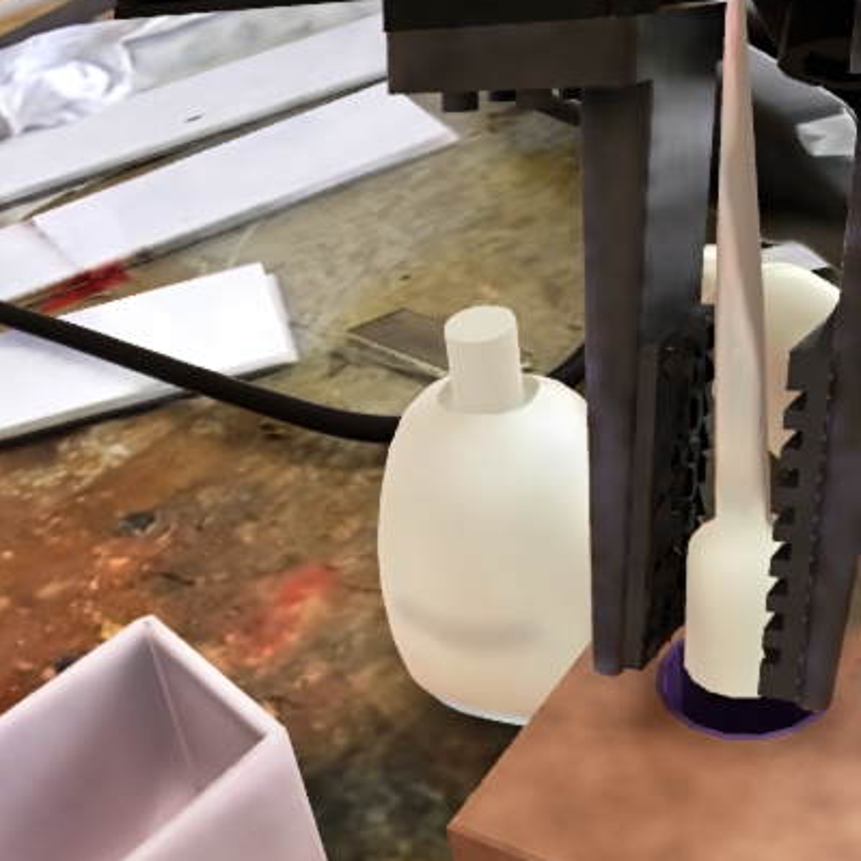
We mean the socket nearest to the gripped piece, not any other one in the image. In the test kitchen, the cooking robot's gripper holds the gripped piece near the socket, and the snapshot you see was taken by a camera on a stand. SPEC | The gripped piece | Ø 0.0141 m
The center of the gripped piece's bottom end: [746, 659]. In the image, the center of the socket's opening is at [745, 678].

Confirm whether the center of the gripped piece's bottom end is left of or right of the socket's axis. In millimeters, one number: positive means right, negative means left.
0.1
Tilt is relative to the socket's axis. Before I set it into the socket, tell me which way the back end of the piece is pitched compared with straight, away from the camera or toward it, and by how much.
Away from the camera by 4.8°
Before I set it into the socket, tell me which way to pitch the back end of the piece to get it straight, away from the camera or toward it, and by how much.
Toward the camera by 4.8°
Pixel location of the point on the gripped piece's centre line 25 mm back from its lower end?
[743, 487]
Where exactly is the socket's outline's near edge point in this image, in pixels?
[746, 735]
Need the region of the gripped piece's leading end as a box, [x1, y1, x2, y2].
[685, 624, 809, 697]
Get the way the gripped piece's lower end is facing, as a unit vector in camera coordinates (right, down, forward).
[0.24, 0.77, 0.59]
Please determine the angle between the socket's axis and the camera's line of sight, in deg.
45.1
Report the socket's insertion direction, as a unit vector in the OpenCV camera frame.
[0.26, 0.72, 0.65]
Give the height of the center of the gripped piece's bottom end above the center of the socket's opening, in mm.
3.1
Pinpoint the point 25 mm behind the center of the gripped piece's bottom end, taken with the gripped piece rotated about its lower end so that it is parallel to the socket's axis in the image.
[744, 498]
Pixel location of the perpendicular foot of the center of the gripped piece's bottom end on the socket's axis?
[745, 659]
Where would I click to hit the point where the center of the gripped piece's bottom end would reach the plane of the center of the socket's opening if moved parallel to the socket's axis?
[746, 678]
